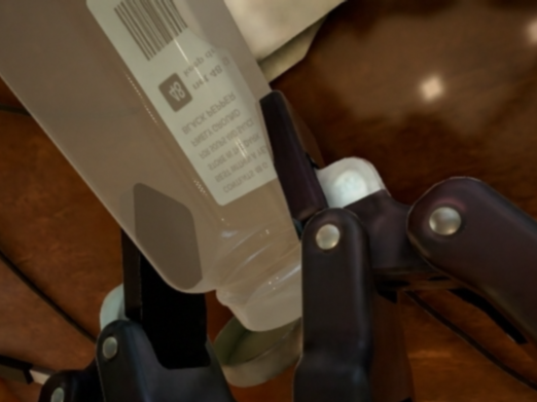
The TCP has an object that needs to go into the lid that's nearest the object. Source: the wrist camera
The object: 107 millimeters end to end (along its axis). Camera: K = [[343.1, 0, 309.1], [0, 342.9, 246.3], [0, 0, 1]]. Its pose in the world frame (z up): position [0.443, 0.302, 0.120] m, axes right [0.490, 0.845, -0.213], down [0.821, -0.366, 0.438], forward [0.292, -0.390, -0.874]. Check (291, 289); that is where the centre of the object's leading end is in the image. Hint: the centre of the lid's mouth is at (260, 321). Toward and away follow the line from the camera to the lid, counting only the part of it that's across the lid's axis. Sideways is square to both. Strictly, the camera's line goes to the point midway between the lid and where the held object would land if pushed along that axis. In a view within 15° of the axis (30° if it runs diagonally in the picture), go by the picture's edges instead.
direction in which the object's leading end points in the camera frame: [0.47, 0.81, 0.35]
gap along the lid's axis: 12 mm
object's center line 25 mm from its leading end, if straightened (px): (248, 223)
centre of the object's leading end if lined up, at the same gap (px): (243, 296)
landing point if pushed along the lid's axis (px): (309, 318)
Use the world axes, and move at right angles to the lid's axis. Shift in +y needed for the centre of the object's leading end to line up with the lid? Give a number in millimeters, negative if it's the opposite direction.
-24
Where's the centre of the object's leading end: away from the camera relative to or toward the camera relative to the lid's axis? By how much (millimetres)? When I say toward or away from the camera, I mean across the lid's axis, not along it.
22 mm toward
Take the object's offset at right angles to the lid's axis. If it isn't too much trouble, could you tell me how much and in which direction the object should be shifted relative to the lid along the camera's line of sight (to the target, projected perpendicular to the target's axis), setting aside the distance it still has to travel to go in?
22 mm away from the camera
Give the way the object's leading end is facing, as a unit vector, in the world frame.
[1.00, -0.03, -0.05]
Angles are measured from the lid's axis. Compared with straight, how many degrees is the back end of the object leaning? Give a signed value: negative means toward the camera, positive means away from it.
-3°
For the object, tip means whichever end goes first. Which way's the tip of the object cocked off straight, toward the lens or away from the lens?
Away
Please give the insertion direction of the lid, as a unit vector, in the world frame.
[1.00, 0.00, -0.01]
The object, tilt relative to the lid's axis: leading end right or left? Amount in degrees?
0 degrees
